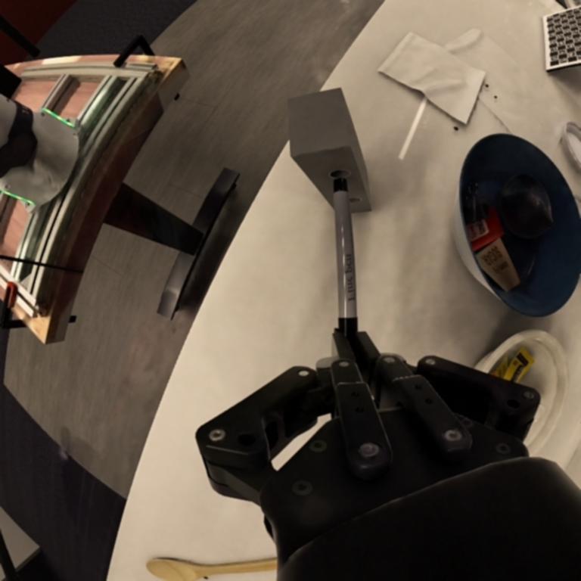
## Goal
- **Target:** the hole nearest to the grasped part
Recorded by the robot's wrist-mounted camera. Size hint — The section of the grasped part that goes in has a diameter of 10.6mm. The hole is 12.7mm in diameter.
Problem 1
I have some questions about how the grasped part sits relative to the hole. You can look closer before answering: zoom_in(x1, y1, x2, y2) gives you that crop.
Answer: zoom_in(290, 150, 390, 250)
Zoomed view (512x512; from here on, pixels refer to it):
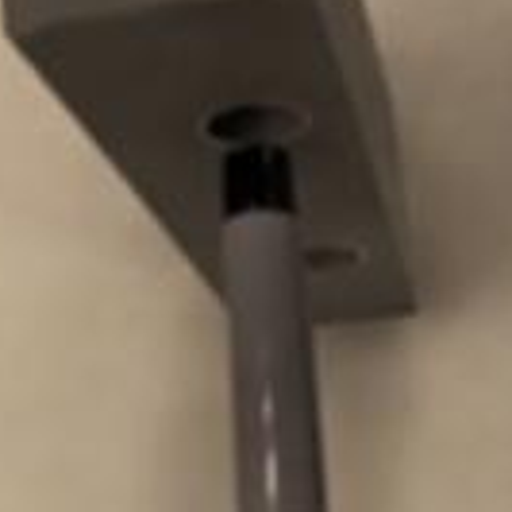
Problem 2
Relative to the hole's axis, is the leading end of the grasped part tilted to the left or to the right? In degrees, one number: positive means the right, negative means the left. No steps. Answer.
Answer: 1
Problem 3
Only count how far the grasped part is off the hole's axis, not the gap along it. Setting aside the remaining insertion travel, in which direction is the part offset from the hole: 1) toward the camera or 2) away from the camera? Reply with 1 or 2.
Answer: 2
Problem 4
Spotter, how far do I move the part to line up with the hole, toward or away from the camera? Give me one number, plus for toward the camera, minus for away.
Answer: +2 mm
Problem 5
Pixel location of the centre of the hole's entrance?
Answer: (255, 124)
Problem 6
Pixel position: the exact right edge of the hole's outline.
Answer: (306, 120)
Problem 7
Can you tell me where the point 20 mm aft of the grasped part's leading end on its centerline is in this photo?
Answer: (268, 305)
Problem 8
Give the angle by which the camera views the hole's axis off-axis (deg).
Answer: 66
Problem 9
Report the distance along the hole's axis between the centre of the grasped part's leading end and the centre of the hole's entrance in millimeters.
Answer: 3 mm
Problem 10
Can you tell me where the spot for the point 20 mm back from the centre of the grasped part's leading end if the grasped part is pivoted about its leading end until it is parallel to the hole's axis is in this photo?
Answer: (270, 305)
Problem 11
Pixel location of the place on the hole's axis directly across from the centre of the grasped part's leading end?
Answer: (258, 147)
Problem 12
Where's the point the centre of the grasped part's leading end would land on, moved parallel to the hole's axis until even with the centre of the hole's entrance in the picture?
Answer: (253, 132)
